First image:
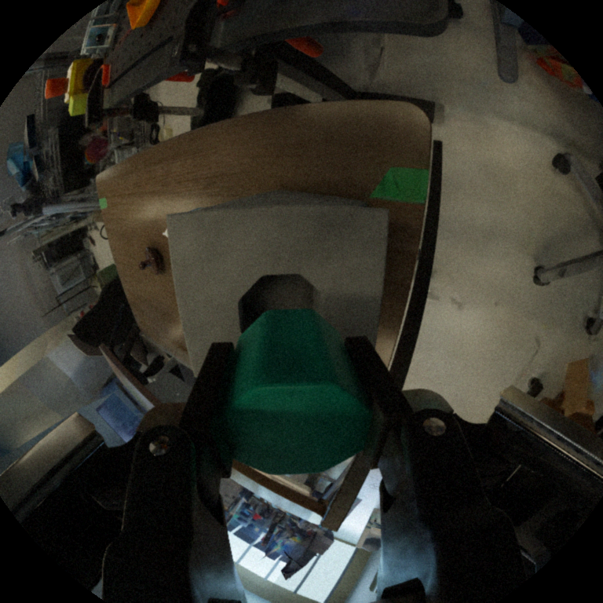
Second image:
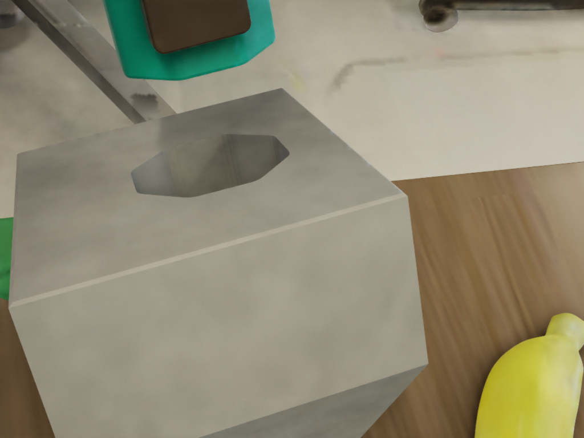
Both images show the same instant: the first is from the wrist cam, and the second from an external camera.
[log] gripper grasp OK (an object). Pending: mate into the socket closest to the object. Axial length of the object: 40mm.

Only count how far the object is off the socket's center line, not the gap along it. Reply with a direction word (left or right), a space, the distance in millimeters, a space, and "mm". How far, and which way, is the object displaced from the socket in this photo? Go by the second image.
right 3 mm

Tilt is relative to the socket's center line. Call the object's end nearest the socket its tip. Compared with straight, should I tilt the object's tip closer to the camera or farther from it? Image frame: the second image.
Closer to the camera.

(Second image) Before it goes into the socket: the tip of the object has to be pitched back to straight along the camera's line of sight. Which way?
Toward the lens

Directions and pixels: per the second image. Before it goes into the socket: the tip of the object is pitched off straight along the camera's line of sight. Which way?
Away from the lens
